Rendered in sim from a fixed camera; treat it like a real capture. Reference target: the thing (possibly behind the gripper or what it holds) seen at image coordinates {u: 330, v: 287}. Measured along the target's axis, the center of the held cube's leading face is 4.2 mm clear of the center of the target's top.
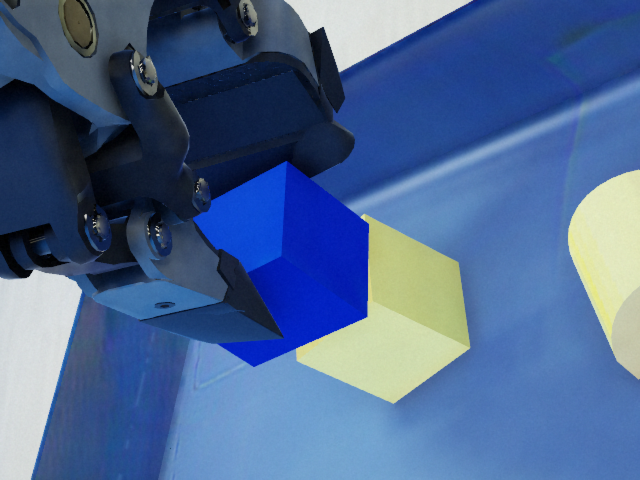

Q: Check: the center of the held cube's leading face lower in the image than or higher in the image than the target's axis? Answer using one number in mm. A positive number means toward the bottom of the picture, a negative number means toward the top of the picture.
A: 4
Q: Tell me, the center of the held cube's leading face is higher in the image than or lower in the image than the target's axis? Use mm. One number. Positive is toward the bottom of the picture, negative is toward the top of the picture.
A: 4
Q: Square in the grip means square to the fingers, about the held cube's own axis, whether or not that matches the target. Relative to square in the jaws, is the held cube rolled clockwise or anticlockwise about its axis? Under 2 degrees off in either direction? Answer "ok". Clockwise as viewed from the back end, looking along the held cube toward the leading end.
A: ok
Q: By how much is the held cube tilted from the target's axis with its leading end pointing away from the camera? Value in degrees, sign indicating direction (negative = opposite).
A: 7
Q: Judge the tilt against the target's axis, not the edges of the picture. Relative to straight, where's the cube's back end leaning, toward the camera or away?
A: It's leaning toward the camera.
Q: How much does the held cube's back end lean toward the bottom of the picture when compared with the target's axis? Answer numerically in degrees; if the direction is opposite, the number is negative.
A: -7
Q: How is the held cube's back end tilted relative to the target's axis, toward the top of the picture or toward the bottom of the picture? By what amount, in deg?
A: Up, 7 degrees
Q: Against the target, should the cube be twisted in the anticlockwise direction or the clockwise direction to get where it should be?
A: anticlockwise
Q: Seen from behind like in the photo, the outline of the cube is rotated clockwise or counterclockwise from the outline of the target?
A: clockwise
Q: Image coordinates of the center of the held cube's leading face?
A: (311, 295)
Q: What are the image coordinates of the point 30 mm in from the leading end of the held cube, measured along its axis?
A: (226, 236)
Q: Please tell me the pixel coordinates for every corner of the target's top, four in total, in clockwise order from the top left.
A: (291, 274), (364, 213), (372, 301), (295, 361)
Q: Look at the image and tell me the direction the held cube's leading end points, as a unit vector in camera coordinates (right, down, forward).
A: [0.65, 0.47, 0.60]
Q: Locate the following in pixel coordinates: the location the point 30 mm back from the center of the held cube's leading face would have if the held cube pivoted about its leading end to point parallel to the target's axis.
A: (210, 247)
